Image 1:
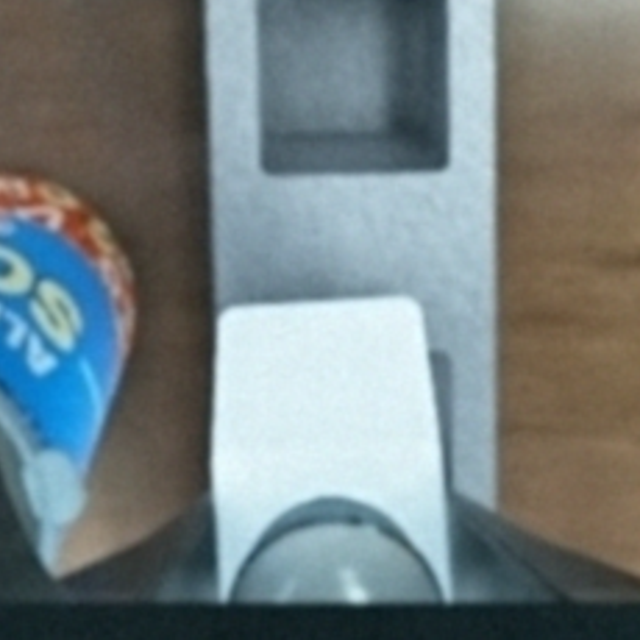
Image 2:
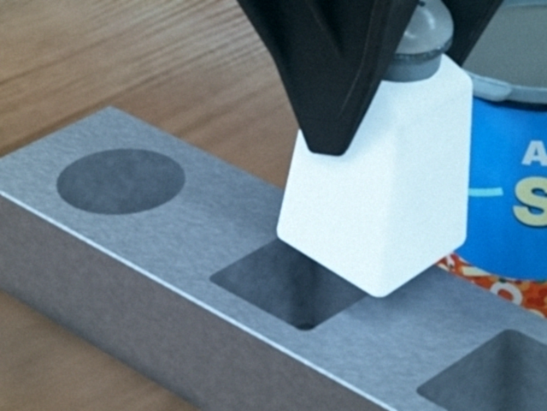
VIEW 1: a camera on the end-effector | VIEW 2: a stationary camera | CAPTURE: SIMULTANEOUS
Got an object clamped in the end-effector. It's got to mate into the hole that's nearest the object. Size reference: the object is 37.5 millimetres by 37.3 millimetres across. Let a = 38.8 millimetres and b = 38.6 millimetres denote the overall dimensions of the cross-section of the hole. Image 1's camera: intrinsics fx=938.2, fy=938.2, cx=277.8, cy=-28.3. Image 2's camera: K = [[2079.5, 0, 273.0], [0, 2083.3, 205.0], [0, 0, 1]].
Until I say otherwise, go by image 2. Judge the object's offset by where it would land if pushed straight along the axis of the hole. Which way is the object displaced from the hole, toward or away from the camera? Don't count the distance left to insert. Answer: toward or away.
toward
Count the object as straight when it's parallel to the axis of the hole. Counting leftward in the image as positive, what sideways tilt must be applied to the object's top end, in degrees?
5.9°
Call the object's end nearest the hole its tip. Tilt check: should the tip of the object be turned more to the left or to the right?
right
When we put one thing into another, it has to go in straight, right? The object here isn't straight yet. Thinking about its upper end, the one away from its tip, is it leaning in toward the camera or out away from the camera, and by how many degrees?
In toward the camera, 4.9 degrees.
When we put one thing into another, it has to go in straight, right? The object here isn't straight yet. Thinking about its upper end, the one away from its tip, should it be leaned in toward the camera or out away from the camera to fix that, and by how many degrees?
Out away from the camera, 4.9 degrees.
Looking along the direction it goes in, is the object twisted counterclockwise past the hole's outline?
Yes.
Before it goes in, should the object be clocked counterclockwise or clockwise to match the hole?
clockwise
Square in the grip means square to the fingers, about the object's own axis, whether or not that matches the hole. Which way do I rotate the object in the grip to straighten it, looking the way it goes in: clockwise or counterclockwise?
clockwise
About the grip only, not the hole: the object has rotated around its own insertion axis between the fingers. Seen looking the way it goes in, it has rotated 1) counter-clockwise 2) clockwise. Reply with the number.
1
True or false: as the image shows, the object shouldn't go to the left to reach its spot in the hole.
False
